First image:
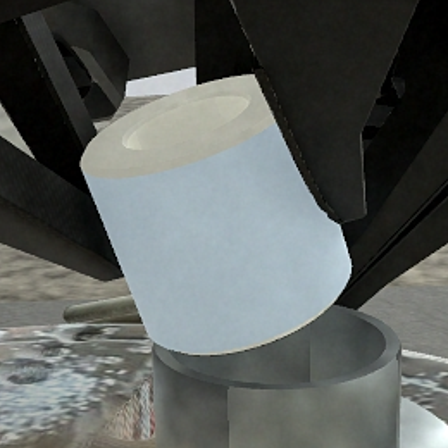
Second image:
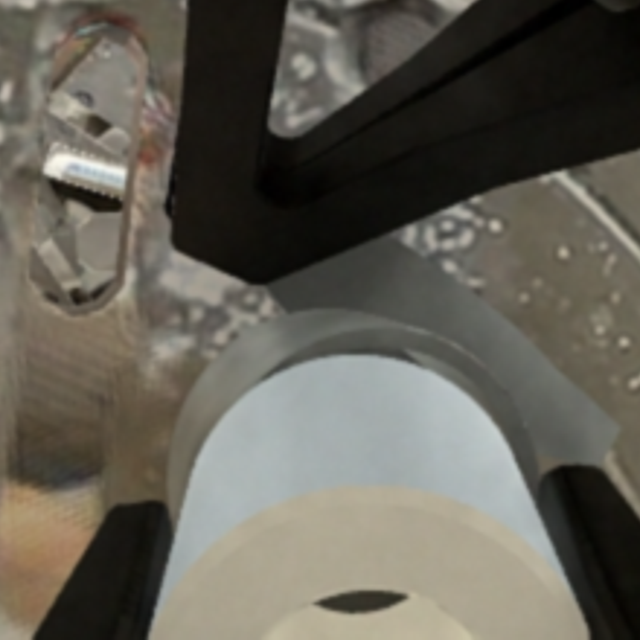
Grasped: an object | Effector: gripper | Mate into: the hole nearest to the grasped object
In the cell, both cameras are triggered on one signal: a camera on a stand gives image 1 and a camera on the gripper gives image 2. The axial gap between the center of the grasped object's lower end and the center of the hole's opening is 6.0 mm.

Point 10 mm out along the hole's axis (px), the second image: (409, 540)
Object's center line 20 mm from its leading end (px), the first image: (210, 190)
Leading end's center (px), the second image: (355, 516)
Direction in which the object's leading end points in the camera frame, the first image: [0.33, 0.86, 0.40]
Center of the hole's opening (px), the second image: (377, 513)
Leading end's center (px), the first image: (249, 300)
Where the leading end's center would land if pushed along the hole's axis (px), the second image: (338, 501)
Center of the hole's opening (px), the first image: (275, 340)
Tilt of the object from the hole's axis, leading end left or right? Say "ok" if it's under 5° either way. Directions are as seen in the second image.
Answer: Right
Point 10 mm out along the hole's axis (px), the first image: (274, 281)
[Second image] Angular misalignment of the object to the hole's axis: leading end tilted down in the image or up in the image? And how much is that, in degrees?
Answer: 11° up
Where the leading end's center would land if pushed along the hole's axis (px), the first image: (250, 335)
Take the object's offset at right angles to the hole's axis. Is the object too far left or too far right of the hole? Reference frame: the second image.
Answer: left
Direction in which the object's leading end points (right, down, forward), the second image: [0.00, -0.05, 1.00]
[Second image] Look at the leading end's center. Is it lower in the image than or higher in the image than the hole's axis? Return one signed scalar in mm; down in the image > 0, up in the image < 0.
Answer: -2
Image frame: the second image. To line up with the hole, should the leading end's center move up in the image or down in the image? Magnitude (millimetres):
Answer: 2 mm down
